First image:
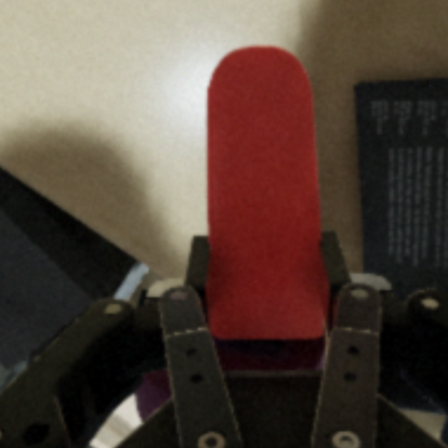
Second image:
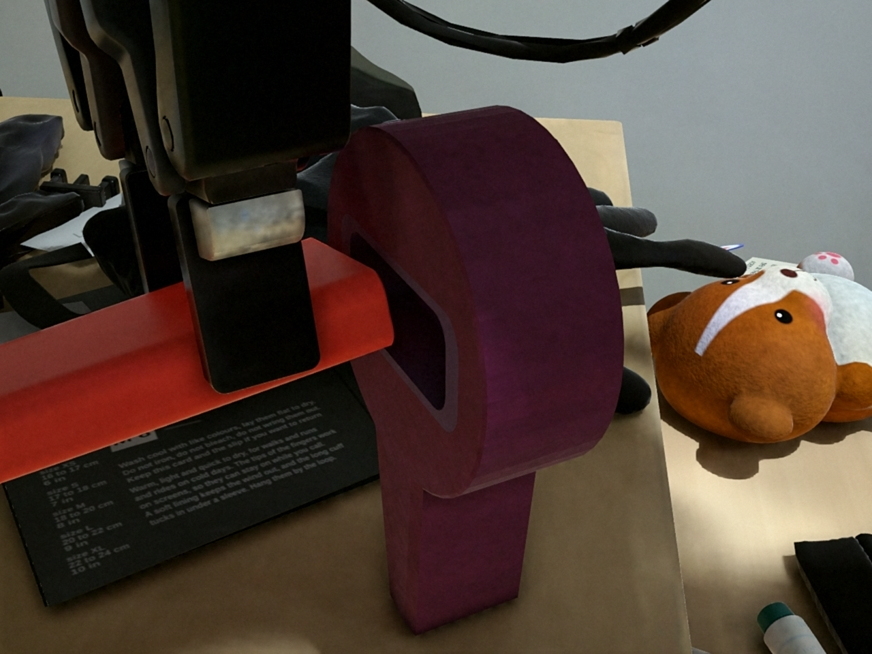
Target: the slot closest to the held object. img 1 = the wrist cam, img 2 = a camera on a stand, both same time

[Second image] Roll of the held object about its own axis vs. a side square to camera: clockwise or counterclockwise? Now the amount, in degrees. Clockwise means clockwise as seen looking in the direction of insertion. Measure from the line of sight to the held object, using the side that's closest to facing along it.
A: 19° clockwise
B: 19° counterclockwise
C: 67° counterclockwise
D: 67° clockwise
A
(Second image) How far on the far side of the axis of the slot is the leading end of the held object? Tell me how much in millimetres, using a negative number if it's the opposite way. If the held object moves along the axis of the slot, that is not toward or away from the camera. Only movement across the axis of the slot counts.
14.5
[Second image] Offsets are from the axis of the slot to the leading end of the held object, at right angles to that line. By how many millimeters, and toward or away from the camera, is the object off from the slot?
14.5 mm away from the camera.
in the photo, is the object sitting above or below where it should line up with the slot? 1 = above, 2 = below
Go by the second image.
1
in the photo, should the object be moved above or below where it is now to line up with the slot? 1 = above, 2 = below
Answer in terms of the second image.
2
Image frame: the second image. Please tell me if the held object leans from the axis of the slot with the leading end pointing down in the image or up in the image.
Up
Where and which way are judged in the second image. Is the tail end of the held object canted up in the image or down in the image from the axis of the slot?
Down
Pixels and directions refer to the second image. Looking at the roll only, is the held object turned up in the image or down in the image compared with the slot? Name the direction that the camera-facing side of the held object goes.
Up
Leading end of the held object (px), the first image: (267, 326)
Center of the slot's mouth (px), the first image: (225, 327)
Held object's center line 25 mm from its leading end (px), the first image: (265, 269)
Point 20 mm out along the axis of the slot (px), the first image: (224, 286)
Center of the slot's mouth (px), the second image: (394, 316)
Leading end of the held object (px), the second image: (350, 287)
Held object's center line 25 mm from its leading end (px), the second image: (243, 324)
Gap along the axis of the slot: 3.2 mm
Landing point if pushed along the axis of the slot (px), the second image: (363, 284)
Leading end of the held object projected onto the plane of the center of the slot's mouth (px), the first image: (267, 333)
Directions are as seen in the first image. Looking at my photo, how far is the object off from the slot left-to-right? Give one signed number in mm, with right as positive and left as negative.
+16.2 mm
